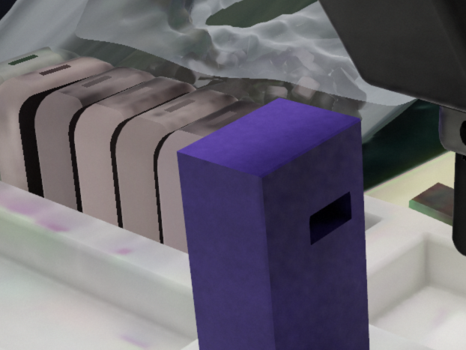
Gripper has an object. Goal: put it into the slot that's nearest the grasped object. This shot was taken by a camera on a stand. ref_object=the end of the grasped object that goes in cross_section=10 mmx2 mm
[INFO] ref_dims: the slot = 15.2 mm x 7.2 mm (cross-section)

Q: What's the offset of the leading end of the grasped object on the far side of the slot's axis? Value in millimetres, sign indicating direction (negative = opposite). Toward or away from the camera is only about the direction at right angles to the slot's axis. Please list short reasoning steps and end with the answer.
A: Leading end at (423, 194), slot at (330, 217)
Gap along the axis ≈ 23.9 mm
Pushed straight in, it lands at (333, 168)
Its miss has a component of 12.2 px nearer to the camera
Scale that way ≈ 2.51 px/mm
Offset = 12.2 / 2.51 = 4.9 mm
Answer: -4.9
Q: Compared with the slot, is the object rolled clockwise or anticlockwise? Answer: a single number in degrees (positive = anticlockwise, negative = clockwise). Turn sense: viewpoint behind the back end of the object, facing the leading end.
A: 1
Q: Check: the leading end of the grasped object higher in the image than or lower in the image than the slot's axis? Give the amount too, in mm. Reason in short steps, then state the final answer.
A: Leading end at (423, 194), slot at (330, 217)
Gap along the axis ≈ 23.9 mm
Pushed straight in, it lands at (333, 168)
Its miss has a component of 48.0 px toward the top of the picture
Scale that way ≈ 4.47 px/mm
Offset = 48.0 / 4.47 = 10.7 mm
Answer: higher, 10.7 mm
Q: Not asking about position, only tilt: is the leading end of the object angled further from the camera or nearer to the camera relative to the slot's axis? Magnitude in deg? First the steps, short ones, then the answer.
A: If it were straight, the object would be seen about 60° from end-on
It's seen about 61° from end-on
Its back end leans 61 - 60 = 1° further from the camera, so its leading end points nearer to the camera
Answer: nearer, 1 degree
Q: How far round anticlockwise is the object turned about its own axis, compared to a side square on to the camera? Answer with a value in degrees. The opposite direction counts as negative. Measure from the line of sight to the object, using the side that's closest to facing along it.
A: 35
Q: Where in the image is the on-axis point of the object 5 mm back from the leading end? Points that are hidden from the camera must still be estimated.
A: (442, 202)
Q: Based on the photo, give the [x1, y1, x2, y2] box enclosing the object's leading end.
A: [408, 181, 437, 207]
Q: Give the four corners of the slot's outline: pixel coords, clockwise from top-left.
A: (309, 217), (350, 190), (351, 218), (310, 245)
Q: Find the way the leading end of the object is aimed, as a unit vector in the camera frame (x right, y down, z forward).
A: [-0.73, -0.35, 0.59]
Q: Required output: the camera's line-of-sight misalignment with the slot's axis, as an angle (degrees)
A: 56 degrees
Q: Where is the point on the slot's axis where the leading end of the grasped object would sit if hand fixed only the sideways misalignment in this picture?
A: (419, 246)
